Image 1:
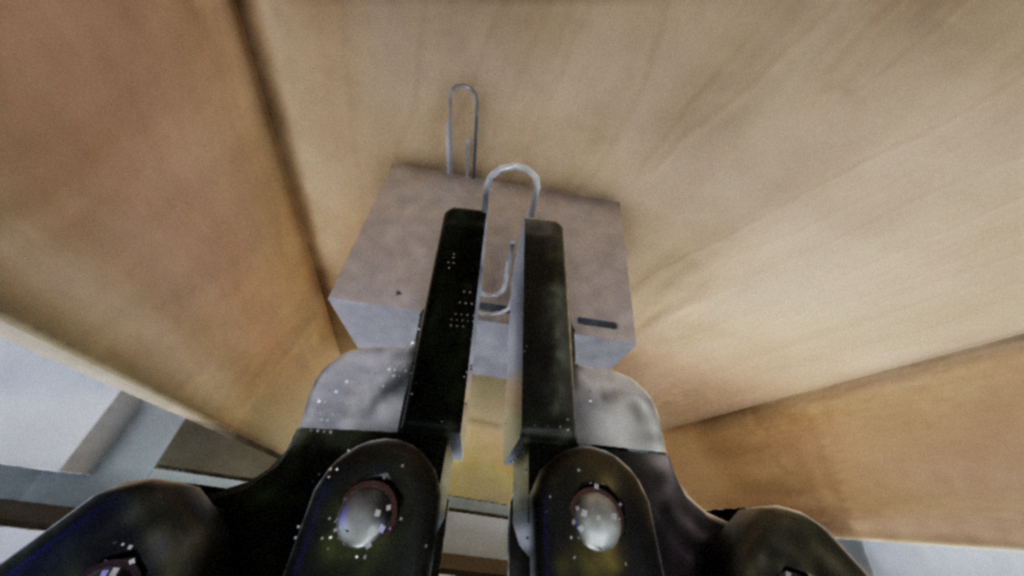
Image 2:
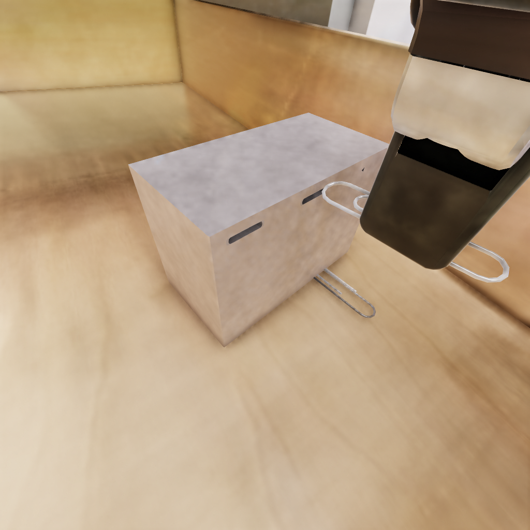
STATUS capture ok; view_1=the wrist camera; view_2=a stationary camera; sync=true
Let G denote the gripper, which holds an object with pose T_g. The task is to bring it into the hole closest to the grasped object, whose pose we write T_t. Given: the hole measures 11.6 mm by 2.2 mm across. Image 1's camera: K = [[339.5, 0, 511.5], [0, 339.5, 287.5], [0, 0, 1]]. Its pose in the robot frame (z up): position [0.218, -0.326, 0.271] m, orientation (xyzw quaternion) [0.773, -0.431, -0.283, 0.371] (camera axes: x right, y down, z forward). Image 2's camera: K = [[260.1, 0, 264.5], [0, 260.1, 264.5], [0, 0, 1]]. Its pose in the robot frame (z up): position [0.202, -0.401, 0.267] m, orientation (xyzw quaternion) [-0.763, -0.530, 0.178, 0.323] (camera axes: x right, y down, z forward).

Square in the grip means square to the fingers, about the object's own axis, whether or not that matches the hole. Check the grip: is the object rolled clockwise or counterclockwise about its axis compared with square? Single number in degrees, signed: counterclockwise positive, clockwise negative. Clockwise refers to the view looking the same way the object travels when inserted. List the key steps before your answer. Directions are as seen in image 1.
Across its leading end, its midline runs from (478, 315) to (503, 314)
Square in the fingers, that would run from (478, 314) to (503, 316)
So it's rolled about 8° counterclockwise
Final answer: 8
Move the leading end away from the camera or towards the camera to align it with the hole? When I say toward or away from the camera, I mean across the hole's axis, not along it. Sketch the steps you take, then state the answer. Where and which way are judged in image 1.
Image 1: leading end at (491, 315), hole at (499, 308)
Image 2: leading end at (325, 186), hole at (314, 195)
Let g be the gap along the axis, d the offset away from image 1's camera, and s the offset to the right in image 1
s ≈ -1.9 mm
In image 1 it looks -2.2 mm out along the axis: 0.51 g + 0.86 d + 0.02 s = -2.2
In image 2 it looks 1.4 mm out along the axis: 0.89 g + 0.26 d - 0.38 s = 1.4
Solving: g = 1.8 mm, d = -3.6 mm
Final answer: Away
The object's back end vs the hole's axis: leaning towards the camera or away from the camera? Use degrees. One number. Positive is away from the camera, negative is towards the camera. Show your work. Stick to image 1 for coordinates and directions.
If it were straight, the object would be seen about 29° from end-on
It's seen about 27° from end-on
Its back end leans 29 - 27 = 2° towards the camera, so its leading end points away from the camera
Final answer: -2
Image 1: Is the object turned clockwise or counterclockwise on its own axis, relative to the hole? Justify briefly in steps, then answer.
Across its leading end, its midline runs from (478, 315) to (503, 314)
Matched to the hole, that would run from (478, 313) to (503, 316)
So it's rolled about 12° counterclockwise
Final answer: Counterclockwise
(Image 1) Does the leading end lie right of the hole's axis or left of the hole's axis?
Left
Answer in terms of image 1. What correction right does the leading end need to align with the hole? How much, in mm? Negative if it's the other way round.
1.9
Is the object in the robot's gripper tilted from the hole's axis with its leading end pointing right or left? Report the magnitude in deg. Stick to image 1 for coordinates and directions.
Right, 1°
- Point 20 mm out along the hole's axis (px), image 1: (507, 264)
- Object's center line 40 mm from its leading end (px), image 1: (505, 208)
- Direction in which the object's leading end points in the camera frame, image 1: [-0.11, 0.52, 0.85]
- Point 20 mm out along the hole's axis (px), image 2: (369, 227)
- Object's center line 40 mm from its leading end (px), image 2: (463, 252)
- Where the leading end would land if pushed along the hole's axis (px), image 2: (320, 183)
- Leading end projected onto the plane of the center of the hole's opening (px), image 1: (490, 318)
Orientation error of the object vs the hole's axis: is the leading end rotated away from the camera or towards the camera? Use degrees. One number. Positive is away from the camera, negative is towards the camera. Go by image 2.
1
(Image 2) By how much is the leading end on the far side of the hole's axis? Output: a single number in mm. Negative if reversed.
-0.3
